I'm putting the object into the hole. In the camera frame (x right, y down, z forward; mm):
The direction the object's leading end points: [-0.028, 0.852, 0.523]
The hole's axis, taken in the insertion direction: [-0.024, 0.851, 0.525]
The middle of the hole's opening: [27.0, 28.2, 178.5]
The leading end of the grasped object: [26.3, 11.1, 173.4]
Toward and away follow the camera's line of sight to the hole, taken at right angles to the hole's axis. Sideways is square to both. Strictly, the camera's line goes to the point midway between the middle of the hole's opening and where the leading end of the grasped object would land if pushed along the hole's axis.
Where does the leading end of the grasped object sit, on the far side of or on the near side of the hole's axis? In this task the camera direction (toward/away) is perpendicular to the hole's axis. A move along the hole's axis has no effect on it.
far side
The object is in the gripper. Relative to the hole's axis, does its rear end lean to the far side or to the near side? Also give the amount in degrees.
0°
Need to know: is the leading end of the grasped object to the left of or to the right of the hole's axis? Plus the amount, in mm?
2.0 mm left
